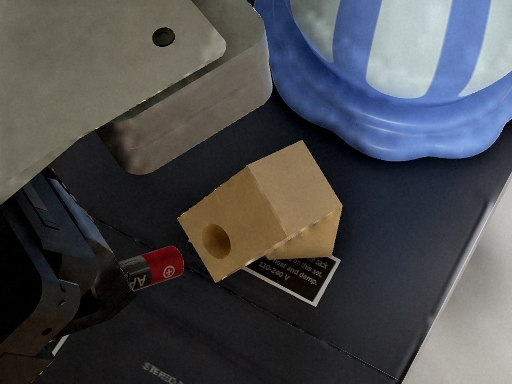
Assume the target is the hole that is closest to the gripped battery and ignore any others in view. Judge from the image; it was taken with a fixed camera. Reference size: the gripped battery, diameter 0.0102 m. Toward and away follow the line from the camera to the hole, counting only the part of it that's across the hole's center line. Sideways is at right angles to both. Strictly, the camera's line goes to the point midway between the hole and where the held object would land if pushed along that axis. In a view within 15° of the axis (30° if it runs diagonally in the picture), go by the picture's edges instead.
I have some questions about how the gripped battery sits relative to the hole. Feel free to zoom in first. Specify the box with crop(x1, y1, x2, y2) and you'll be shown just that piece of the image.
crop(110, 160, 280, 330)
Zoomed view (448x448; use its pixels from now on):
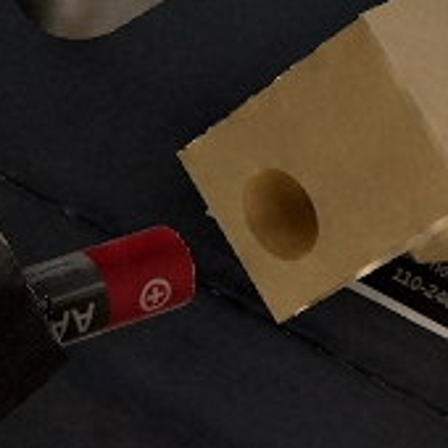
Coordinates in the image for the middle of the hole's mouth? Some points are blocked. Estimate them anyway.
(280, 214)
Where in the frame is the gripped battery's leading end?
(182, 261)
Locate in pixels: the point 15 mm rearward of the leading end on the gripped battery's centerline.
(78, 295)
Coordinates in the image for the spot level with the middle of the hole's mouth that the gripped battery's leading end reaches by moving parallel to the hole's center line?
(280, 210)
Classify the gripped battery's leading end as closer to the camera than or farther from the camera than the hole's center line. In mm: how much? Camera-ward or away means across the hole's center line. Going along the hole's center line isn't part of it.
0 mm
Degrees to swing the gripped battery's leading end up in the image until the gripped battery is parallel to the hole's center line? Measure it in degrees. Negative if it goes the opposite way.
8
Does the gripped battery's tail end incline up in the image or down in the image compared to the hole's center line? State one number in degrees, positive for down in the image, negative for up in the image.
-8
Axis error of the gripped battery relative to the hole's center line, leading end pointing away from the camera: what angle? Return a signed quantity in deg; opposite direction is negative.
-11
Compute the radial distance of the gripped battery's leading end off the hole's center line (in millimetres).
1 mm
